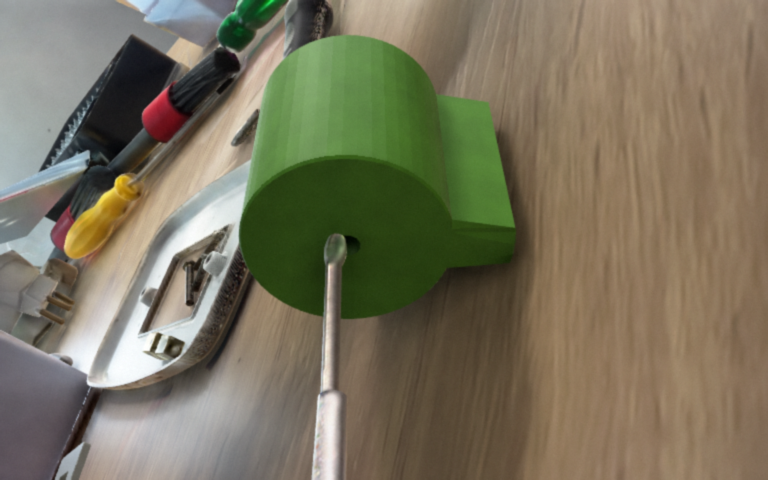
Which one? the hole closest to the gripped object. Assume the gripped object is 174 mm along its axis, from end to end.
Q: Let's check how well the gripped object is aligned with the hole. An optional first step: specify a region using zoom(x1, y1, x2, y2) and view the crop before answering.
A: zoom(230, 190, 420, 380)
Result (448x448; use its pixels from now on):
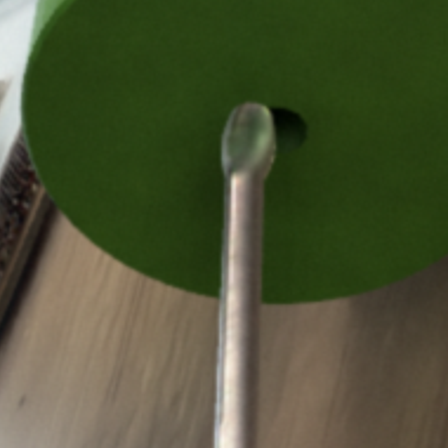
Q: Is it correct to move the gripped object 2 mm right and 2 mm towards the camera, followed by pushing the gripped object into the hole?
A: No. That move goes the wrong way. Swing the gripped object's back end 8 deg towards the camera, pivoting on its leading end. Shift the gripped object 2 mm right and 2 mm away from the camera. Then guide it straight in.
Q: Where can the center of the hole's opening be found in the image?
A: (276, 131)
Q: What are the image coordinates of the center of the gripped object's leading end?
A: (250, 114)
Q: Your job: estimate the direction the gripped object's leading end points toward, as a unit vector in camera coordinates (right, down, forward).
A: [0.00, -0.75, 0.66]
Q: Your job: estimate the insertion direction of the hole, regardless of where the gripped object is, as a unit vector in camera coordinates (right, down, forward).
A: [-0.02, -0.65, 0.76]
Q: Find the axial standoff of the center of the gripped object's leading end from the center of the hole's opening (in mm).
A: 1 mm
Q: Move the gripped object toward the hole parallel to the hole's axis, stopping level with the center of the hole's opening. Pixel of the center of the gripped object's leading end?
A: (251, 106)
